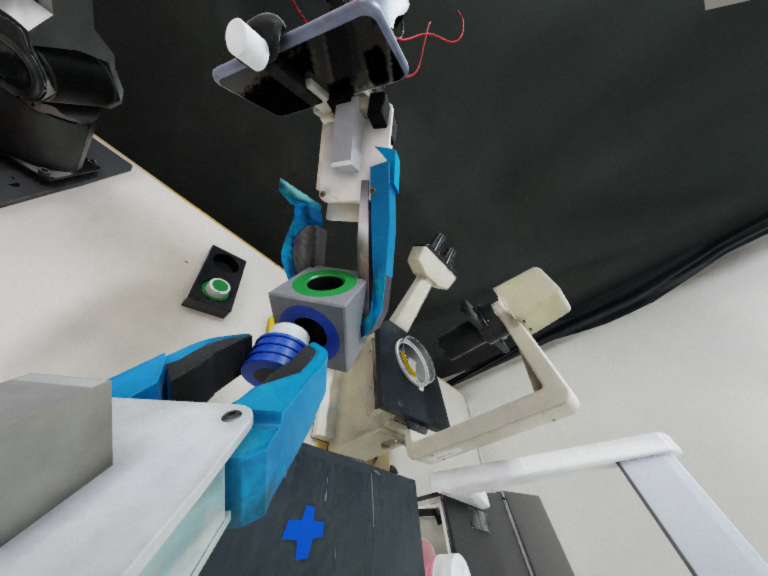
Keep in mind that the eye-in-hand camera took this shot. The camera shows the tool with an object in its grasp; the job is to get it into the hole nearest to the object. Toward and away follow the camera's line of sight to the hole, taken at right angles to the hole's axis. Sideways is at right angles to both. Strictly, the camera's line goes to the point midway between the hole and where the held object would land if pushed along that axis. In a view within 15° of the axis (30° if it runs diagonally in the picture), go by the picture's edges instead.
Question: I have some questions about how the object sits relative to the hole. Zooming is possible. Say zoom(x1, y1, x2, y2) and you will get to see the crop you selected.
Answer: zoom(230, 260, 360, 390)
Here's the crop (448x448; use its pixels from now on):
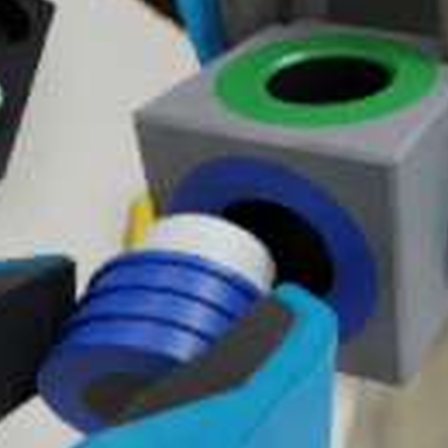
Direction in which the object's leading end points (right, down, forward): [0.05, -0.62, 0.78]
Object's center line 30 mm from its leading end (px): [159, 367]
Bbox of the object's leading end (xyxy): [141, 212, 275, 299]
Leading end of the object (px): [209, 257]
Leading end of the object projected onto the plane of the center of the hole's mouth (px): [230, 237]
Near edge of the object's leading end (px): [240, 224]
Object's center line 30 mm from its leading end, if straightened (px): [121, 342]
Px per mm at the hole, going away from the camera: 2.8
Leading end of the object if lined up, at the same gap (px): [251, 279]
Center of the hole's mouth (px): [271, 257]
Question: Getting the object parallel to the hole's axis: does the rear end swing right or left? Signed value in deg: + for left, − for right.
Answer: +18.0
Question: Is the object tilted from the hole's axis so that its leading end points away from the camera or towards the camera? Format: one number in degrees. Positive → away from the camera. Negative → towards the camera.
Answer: -0.6
